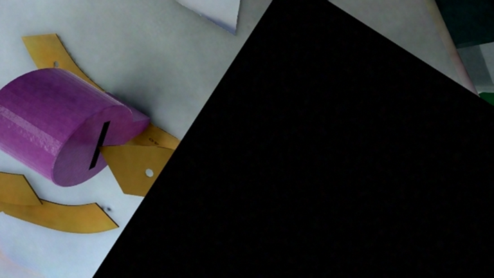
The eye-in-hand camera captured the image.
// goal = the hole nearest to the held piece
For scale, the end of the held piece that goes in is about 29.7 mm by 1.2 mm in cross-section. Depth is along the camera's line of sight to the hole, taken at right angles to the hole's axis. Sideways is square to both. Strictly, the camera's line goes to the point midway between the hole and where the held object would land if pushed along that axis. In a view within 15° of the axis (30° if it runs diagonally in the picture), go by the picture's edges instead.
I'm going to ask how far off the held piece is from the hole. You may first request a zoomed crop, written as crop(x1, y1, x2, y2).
crop(60, 100, 160, 200)
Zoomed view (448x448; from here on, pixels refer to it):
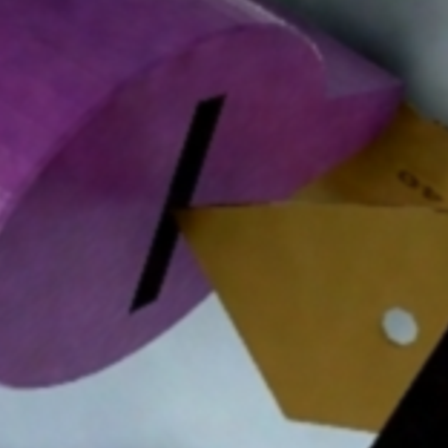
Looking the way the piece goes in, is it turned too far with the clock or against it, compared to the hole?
With it
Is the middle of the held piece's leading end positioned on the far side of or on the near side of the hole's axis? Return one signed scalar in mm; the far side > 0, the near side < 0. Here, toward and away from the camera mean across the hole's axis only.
-3.9
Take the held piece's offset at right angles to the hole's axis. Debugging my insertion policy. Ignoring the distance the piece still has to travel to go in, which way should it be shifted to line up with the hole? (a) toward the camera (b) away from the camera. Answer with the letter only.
b
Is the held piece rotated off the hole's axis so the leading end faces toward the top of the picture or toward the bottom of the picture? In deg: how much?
Up, 0.7 degrees
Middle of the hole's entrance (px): (176, 207)
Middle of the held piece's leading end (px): (172, 207)
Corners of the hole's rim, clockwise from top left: (197, 102), (226, 93), (157, 299), (128, 314)
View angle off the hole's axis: 63.7 degrees
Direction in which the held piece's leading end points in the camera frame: [-0.84, -0.54, -0.01]
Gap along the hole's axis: 1.7 mm
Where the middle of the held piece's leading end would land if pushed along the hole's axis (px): (161, 200)
